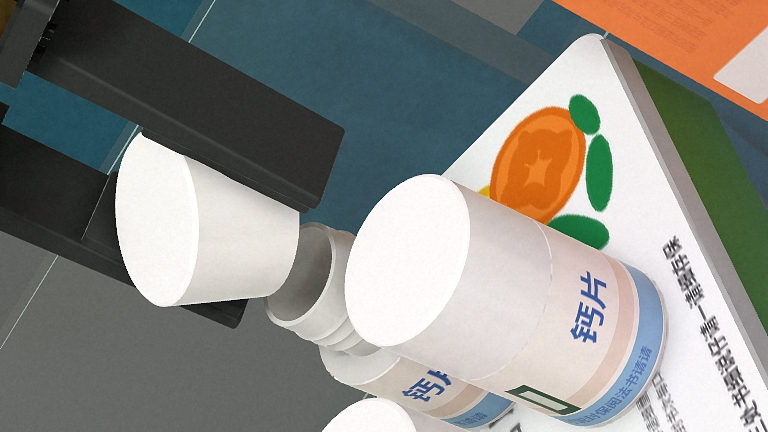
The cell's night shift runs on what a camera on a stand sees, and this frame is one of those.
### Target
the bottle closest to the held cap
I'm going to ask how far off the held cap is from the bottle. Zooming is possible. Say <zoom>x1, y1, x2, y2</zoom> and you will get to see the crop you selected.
<zoom>90, 30, 400, 340</zoom>
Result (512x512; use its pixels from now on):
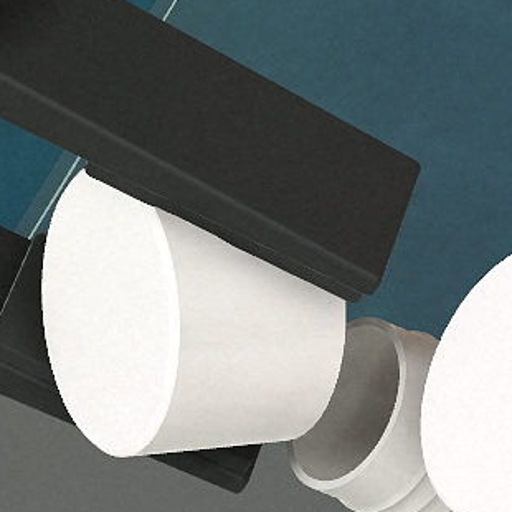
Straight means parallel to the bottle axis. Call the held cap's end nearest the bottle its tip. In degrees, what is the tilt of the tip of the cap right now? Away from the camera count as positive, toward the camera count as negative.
-2°
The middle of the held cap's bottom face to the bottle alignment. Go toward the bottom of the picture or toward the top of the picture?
down
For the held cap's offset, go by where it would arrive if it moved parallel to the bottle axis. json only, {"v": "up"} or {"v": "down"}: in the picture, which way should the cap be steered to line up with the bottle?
{"v": "down"}
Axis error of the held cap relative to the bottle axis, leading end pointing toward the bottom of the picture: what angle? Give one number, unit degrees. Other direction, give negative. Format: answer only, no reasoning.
-24
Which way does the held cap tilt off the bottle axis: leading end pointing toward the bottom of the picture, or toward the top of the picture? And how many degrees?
24 degrees up
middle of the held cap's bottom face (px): [274, 296]
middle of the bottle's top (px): [344, 402]
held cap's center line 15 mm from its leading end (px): [179, 304]
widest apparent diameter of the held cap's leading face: 289 px
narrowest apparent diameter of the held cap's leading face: 139 px
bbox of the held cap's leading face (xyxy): [206, 153, 347, 440]
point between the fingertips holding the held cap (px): [324, 330]
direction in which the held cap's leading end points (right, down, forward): [0.85, -0.07, 0.53]
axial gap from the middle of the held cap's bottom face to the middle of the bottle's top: 18.5 mm
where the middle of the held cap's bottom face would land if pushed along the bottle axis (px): [374, 340]
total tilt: 24 degrees
